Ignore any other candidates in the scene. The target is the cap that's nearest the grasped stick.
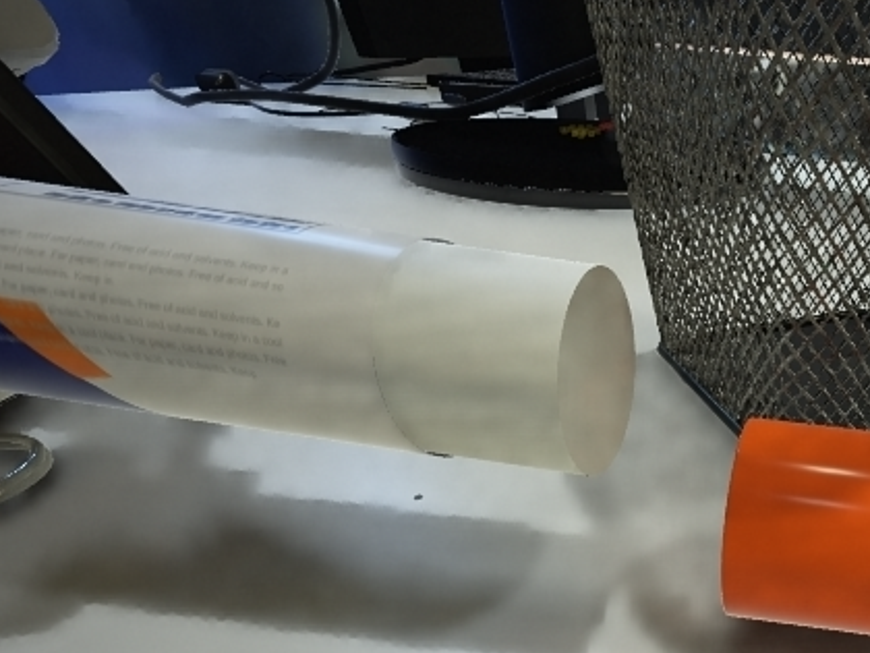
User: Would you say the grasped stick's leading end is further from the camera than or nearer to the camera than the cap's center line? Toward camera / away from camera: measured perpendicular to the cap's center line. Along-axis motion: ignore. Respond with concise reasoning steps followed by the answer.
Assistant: Leading end at (602, 376), cap at (740, 517)
Gap along the axis ≈ 17.8 mm
Pushed straight in, it lands at (745, 392)
Its miss has a component of 8.7 px nearer to the camera
Scale that way ≈ 1.12 px/mm
Offset = 8.7 / 1.12 = 7.8 mm
Final answer: nearer
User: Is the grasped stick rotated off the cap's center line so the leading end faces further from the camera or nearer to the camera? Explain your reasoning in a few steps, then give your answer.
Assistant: Leading end at (602, 376)
50 mm back along its center line: (214, 320)
If it were straight, that would be at (227, 334)
The difference has a component of 12.7 px nearer to the camera
At about 8.63 px/mm, that's 12.7 / 8.63 = 1.5 mm
Its back end leans asin(1.5 / 50) = 2° that way, so its leading end points further from the camera
Final answer: further
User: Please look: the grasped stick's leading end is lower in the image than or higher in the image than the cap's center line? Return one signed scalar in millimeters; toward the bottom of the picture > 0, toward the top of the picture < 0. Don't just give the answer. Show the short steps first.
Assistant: Leading end at (602, 376), cap at (740, 517)
Gap along the axis ≈ 17.8 mm
Pushed straight in, it lands at (745, 392)
Its miss has a component of 124.0 px toward the top of the picture
Scale that way ≈ 7.73 px/mm
Offset = 124.0 / 7.73 = 16.0 mm
Final answer: -16.0
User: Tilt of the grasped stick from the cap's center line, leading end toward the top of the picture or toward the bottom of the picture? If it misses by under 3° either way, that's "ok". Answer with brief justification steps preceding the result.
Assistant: Leading end at (602, 376)
50 mm back along its center line: (214, 320)
If it were straight, that would be at (227, 334)
The difference has a component of 11.8 px toward the top of the picture
At about 8.14 px/mm, that's 11.8 / 8.14 = 1.4 mm
Its back end leans asin(1.4 / 50) = 2° that way, so its leading end points toward the bottom of the picture
Final answer: ok
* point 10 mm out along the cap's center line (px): (670, 508)
